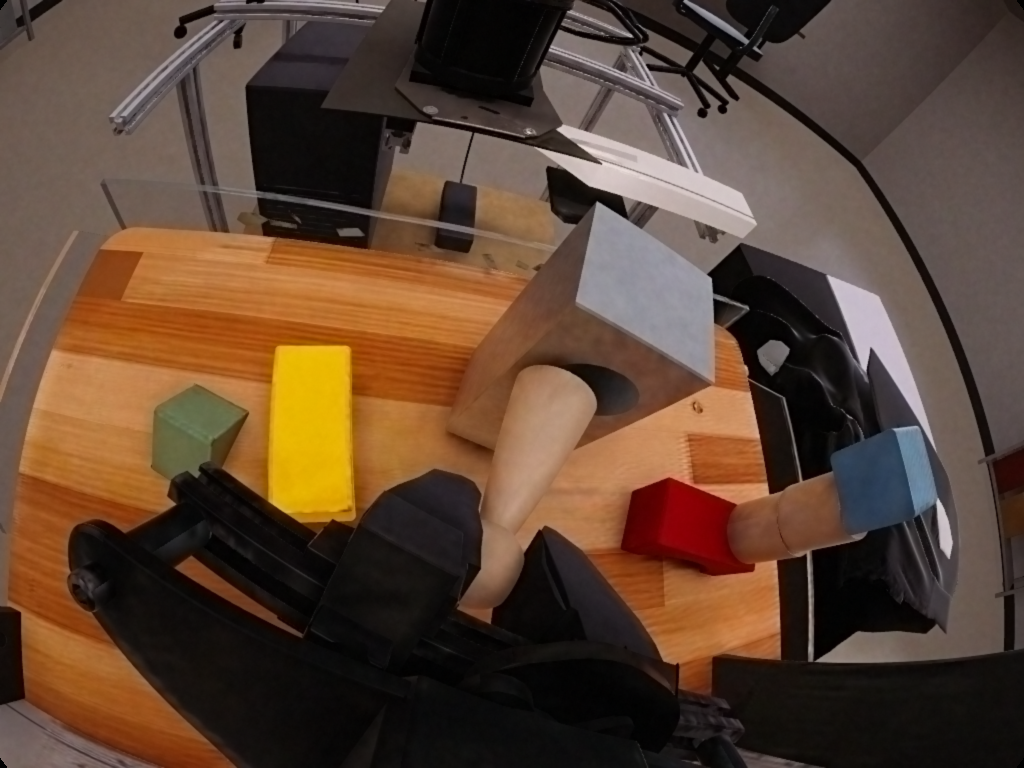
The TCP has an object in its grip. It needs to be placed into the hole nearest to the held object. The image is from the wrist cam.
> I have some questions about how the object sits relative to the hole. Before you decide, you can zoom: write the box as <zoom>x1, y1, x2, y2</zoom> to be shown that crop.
<zoom>370, 200, 880, 710</zoom>
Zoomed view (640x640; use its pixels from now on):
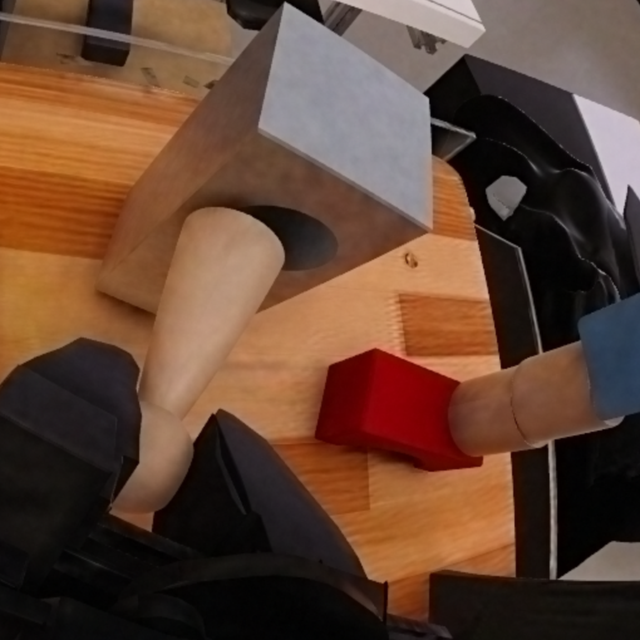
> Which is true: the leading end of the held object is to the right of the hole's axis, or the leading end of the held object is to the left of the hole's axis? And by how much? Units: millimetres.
left, 9.4 mm
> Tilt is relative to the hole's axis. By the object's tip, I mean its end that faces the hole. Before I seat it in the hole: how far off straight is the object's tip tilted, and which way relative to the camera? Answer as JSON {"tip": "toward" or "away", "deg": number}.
{"tip": "away", "deg": 8}
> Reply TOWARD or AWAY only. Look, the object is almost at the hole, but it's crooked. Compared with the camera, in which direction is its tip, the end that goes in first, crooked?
AWAY
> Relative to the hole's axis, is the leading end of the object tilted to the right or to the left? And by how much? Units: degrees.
right, 8°
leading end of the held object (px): (233, 245)
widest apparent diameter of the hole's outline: 122 px
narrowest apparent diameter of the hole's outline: 63 px
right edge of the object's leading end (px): (284, 262)
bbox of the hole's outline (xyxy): [216, 205, 338, 270]
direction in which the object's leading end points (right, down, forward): [0.38, -0.73, 0.57]
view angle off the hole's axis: 60°
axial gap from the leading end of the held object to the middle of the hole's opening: 4.0 mm
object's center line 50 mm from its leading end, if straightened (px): (176, 471)
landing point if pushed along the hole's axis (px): (236, 229)
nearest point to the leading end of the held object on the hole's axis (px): (274, 256)
